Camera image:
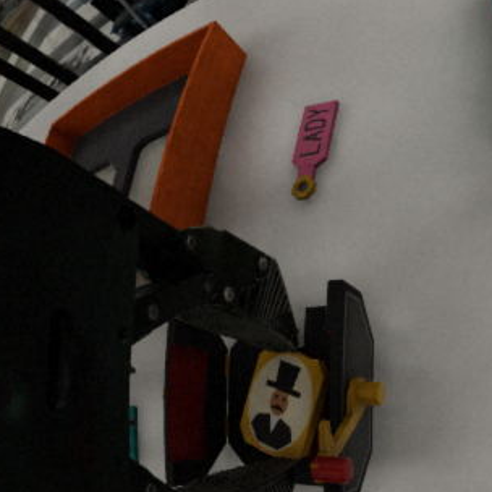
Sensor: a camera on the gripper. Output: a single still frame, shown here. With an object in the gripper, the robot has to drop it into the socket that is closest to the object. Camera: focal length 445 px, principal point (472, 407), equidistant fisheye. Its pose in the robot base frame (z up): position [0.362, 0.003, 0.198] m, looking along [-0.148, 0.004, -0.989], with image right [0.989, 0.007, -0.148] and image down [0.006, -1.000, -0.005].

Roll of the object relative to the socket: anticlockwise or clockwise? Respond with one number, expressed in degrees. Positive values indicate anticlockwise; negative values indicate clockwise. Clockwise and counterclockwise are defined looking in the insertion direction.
-19
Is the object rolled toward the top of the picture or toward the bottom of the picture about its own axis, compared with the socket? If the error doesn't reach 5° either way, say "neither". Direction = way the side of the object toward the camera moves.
Down
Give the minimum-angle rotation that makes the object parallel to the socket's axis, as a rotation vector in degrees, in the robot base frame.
[0, 1, 0]
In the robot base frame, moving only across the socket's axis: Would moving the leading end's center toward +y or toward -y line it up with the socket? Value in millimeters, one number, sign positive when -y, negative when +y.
0.4
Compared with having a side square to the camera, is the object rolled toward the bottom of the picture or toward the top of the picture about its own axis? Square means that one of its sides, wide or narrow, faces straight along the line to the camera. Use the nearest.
Down
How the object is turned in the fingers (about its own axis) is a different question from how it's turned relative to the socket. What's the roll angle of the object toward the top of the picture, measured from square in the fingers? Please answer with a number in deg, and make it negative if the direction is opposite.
-19
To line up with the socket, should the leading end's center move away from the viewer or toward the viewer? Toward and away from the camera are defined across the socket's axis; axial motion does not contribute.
Away
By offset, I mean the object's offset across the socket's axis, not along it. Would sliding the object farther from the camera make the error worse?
No
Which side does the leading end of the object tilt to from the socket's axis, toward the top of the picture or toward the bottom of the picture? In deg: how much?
0°
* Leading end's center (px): (287, 403)
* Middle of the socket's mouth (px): (287, 404)
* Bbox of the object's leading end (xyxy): [244, 342, 336, 466]
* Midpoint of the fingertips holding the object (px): (292, 405)
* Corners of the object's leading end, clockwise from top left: (271, 342), (336, 366), (305, 466), (244, 436)
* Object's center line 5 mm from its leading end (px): (281, 403)
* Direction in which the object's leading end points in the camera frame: [0.17, 0.01, 0.99]
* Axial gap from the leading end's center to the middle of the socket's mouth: 3.5 mm
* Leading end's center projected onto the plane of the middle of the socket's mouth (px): (291, 403)
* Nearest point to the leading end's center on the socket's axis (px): (283, 404)
